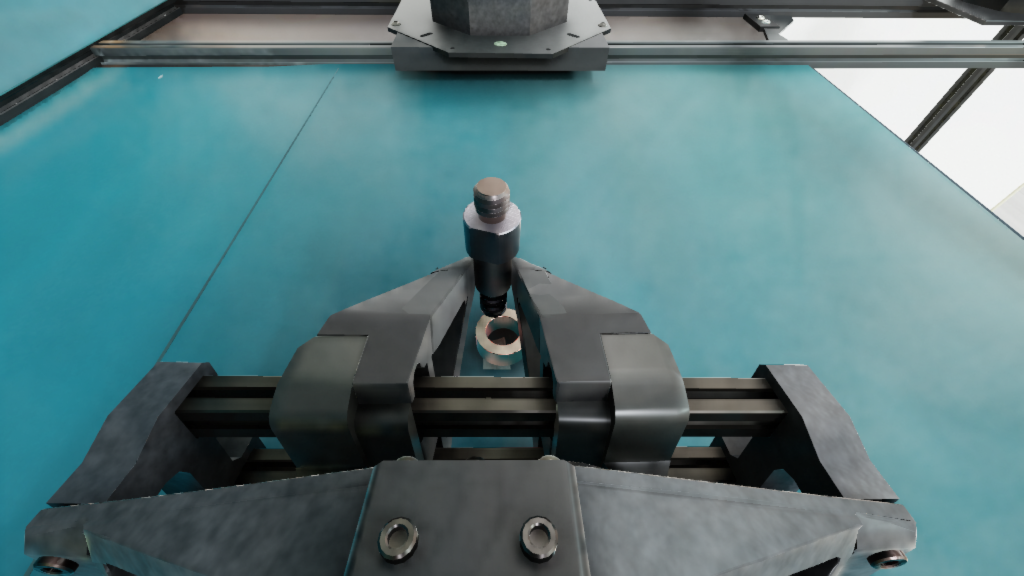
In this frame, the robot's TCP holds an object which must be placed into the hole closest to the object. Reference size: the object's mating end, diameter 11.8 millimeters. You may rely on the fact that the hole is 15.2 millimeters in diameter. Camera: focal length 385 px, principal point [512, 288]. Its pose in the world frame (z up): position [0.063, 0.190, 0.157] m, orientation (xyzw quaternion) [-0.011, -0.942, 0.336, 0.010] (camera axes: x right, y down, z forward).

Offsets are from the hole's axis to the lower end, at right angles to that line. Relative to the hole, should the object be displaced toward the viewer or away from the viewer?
Toward the viewer
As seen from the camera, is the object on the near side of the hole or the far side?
far
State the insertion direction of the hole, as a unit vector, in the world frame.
[0.00, 0.00, -1.00]
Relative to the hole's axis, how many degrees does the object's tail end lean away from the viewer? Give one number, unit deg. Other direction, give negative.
-0.8
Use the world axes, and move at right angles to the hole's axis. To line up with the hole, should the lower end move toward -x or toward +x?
-x
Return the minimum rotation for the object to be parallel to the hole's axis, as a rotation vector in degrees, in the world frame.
[1, 1, 0]
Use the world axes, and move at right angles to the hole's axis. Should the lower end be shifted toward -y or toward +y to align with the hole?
+y
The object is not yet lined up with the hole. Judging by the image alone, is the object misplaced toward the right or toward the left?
Toward the left
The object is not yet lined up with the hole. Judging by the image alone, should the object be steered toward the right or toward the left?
Toward the right
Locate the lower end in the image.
[493, 308]
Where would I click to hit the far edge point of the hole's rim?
[502, 316]
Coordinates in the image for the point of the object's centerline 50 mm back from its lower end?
[492, 226]
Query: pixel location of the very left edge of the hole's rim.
[485, 330]
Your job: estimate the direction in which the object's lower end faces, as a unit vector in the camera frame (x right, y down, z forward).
[-0.03, 0.62, 0.78]
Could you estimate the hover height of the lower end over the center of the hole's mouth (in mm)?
5.5 mm
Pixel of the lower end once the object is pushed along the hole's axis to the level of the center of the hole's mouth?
[494, 315]
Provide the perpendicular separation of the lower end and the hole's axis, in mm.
8.9 mm
